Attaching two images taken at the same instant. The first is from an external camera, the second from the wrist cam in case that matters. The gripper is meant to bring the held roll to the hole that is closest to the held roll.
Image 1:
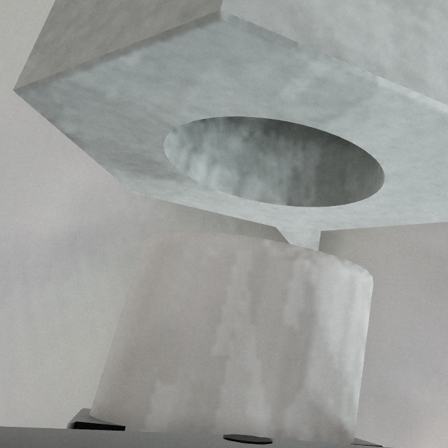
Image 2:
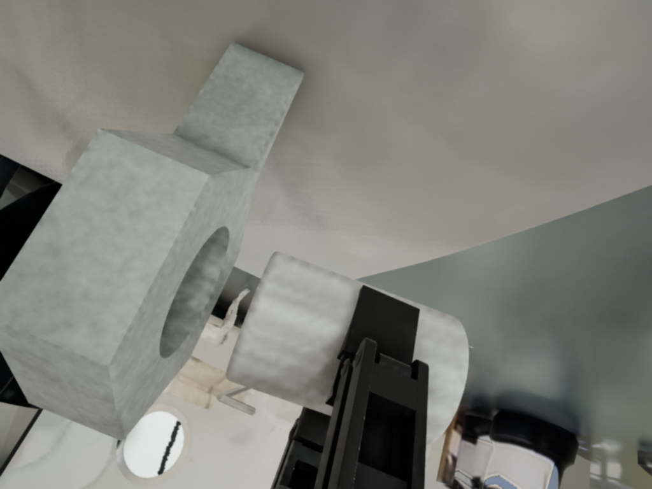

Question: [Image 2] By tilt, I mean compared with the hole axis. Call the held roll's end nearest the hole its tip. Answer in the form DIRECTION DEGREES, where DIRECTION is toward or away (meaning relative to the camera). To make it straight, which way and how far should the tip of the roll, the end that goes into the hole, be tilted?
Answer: away 3

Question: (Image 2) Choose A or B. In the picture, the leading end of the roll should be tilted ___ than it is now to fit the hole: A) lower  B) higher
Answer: B

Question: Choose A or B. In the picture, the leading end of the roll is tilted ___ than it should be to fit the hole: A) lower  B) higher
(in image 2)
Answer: A

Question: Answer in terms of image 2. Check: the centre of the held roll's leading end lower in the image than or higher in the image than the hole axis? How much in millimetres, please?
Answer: higher, 0.1 mm
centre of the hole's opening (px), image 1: [276, 170]
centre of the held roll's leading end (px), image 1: [263, 257]
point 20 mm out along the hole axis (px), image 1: [258, 273]
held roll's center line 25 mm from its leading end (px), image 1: [230, 413]
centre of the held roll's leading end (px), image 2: [250, 312]
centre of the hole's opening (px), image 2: [197, 290]
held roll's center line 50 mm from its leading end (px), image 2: [402, 366]
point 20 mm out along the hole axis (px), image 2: [258, 316]
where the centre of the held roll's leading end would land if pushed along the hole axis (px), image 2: [197, 290]
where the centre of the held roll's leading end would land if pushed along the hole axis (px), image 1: [278, 170]

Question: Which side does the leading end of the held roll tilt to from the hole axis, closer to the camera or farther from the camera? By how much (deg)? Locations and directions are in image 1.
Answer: closer, 3°

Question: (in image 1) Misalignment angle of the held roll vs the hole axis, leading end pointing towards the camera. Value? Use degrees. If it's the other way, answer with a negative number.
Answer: 3
